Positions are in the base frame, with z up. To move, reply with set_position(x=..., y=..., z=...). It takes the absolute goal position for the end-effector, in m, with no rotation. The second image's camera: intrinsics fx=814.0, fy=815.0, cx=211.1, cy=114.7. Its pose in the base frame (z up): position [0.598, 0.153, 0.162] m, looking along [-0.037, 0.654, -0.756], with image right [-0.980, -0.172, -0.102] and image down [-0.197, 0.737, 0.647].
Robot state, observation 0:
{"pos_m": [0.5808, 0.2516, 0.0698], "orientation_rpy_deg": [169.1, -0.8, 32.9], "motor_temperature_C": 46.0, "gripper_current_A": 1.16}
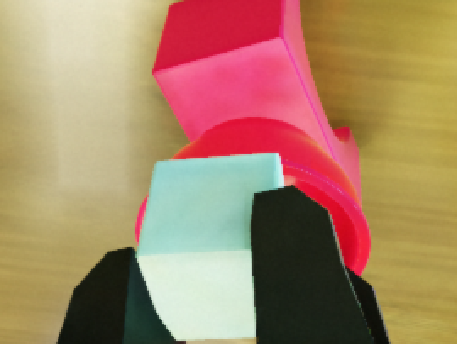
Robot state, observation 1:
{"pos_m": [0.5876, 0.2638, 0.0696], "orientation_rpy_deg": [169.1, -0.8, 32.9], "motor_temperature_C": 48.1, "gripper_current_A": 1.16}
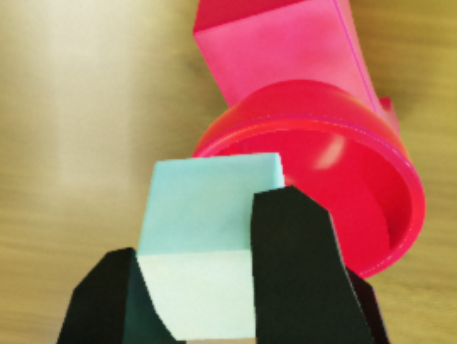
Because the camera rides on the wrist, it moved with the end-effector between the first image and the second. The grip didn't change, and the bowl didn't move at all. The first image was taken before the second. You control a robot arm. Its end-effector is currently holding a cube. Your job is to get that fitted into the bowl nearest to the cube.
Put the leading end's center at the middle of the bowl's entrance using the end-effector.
set_position(x=0.5735, y=0.2642, z=0.0691)
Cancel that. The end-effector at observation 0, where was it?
[0.5808, 0.2516, 0.0698]
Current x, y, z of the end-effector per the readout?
[0.5876, 0.2638, 0.0696]
